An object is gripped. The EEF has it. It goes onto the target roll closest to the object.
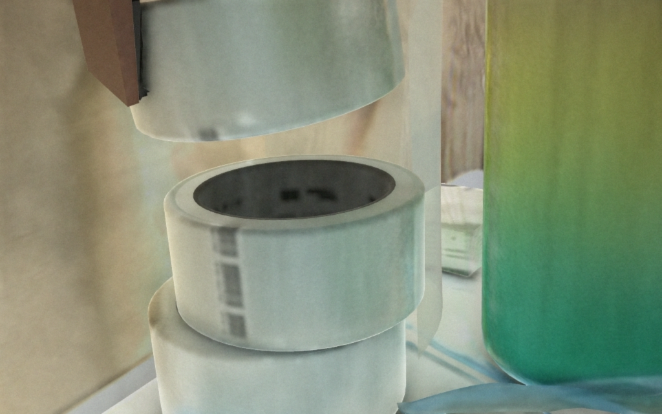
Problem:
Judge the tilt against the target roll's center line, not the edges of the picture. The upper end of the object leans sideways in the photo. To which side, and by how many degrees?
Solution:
Left, 8°
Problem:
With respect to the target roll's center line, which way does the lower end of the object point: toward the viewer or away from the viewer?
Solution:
away
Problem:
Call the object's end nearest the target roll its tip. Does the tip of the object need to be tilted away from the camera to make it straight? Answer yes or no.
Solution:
no
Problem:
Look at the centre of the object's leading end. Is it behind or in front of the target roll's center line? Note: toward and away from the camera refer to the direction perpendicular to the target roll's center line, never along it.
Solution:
behind
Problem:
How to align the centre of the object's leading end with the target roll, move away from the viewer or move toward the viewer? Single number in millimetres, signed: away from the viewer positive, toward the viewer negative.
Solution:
-6.0
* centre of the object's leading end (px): (271, 94)
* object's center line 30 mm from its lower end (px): (255, 18)
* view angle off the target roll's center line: 73°
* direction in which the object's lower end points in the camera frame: [0.17, 0.90, 0.40]
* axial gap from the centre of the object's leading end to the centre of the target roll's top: 36.5 mm
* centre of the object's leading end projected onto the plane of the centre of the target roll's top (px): (277, 182)
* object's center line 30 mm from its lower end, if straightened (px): (265, 16)
